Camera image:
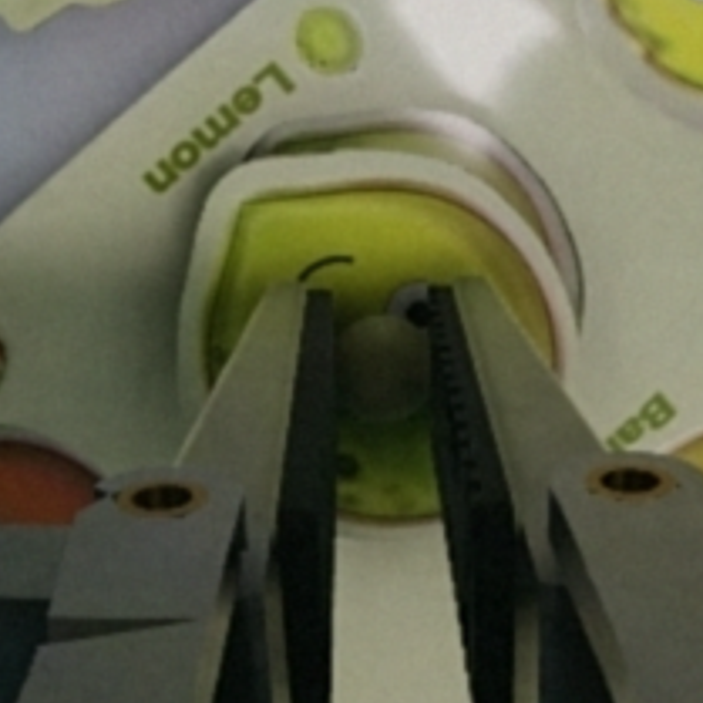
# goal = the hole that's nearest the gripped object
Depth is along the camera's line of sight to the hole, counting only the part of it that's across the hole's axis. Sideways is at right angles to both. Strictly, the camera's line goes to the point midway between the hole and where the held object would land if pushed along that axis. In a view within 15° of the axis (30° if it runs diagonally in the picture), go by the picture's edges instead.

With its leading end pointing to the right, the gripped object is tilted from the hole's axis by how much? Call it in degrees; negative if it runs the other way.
6

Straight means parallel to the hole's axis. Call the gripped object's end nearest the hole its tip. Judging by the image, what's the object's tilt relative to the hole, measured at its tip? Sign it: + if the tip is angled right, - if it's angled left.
6°

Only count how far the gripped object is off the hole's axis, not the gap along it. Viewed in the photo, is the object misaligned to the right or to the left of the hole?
Left

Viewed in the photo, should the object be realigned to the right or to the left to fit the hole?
Right

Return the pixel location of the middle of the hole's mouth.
(402, 304)

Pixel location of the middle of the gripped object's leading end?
(378, 348)

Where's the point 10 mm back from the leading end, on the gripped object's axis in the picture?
(380, 371)

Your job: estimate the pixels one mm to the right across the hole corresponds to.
7.4

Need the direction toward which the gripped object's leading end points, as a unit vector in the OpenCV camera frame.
[-0.08, -0.11, 0.99]

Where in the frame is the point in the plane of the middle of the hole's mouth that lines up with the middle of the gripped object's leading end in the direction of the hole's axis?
(366, 325)

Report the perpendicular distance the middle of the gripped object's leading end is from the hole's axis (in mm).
6
